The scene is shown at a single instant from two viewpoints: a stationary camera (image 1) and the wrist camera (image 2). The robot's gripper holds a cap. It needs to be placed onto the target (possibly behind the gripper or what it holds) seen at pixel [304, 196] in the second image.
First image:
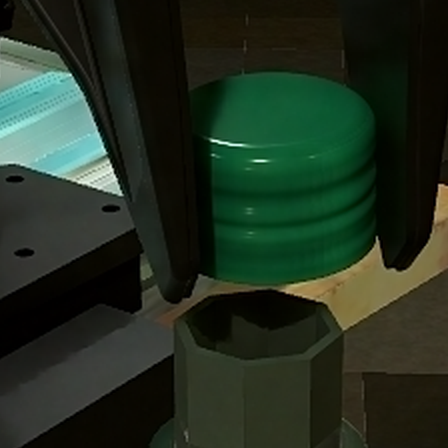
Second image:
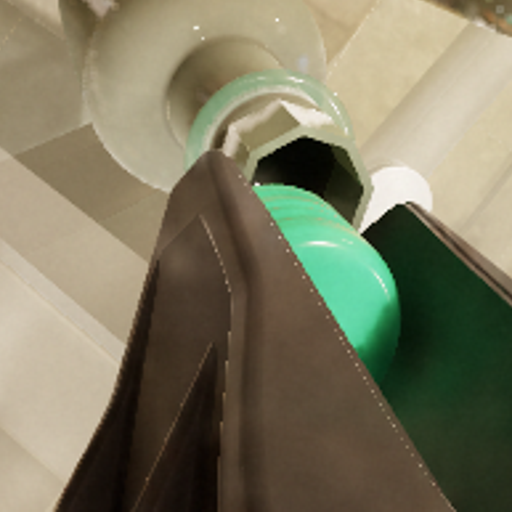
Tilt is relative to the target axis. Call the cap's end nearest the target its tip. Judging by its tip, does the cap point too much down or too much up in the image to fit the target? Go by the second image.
down

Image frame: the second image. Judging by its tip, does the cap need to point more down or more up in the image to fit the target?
up

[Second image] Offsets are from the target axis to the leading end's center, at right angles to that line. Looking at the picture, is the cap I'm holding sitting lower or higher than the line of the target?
lower

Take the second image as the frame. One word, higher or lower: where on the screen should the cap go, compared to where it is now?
higher

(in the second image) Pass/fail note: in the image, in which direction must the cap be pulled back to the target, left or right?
Right

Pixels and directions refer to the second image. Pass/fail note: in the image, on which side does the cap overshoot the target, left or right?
Left

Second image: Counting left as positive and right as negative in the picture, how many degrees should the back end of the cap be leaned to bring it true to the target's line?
3°
